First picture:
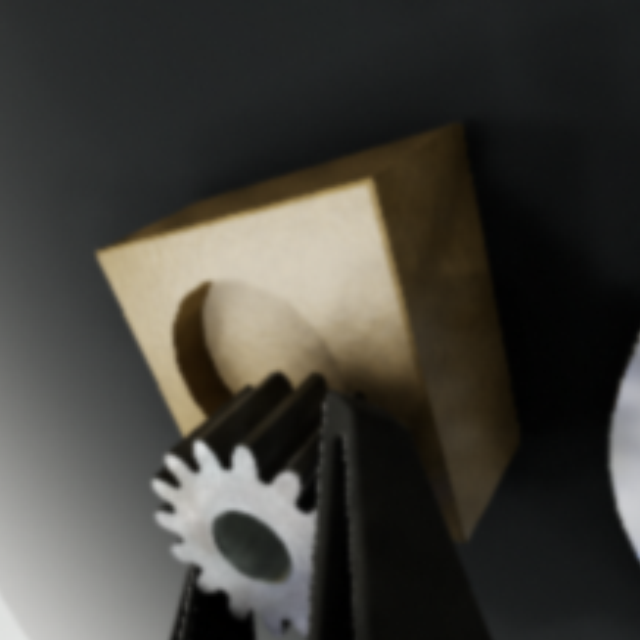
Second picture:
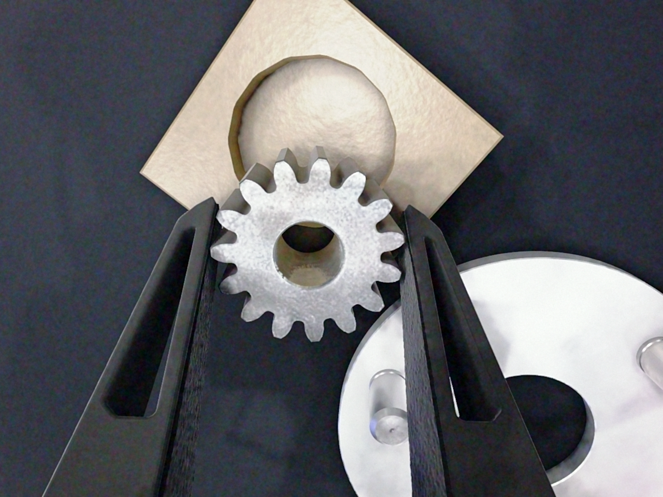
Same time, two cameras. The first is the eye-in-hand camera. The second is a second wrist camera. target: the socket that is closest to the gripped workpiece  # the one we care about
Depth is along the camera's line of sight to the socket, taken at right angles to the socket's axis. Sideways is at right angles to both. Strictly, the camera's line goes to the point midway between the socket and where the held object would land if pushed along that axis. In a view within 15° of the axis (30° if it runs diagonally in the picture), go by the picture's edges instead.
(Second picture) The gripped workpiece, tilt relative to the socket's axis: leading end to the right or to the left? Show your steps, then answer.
Leading end at (307,225)
20 mm back along its center line: (308,248)
If it were straight, that would be at (297,246)
The difference has a component of 10.8 px to the right
At about 4.39 px/mm, that's 10.8 / 4.39 = 2.5 mm
Its back end leans asin(2.5 / 20) = 7° that way, so its leading end points to the left
Answer: left

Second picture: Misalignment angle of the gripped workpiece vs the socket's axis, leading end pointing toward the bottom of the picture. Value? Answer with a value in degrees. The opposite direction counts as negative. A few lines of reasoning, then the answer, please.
Leading end at (307,225)
20 mm back along its center line: (308,248)
If it were straight, that would be at (297,246)
The difference has a component of 1.6 px toward the bottom of the picture
At about 4.24 px/mm, that's 1.6 / 4.24 = 0.4 mm
Its back end leans asin(0.4 / 20) = 1° that way, so its leading end points toward the top of the picture
Answer: -1

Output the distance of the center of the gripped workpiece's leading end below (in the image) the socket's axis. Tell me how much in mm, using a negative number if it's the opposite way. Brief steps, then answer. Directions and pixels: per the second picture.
Leading end at (307,225), socket at (311,144)
Gap along the axis ≈ 4.4 mm
Pushed straight in, it lands at (309,222)
Its miss has a component of 77.1 px toward the bottom of the picture
Scale that way ≈ 3.71 px/mm
Offset = 77.1 / 3.71 = 20.8 mm
Answer: 20.8

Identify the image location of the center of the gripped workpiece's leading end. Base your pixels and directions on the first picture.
(317,465)

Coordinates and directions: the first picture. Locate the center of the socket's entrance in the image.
(254,381)

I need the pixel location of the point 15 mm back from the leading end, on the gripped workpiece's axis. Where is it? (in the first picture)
(279,512)

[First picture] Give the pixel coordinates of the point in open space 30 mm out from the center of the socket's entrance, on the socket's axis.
(153,469)

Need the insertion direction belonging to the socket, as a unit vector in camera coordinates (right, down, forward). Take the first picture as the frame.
[0.57, -0.53, 0.62]

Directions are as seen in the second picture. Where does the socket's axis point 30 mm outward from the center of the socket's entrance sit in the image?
(295,156)

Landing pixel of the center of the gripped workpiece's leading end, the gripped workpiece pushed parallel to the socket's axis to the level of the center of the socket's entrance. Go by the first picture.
(328,452)
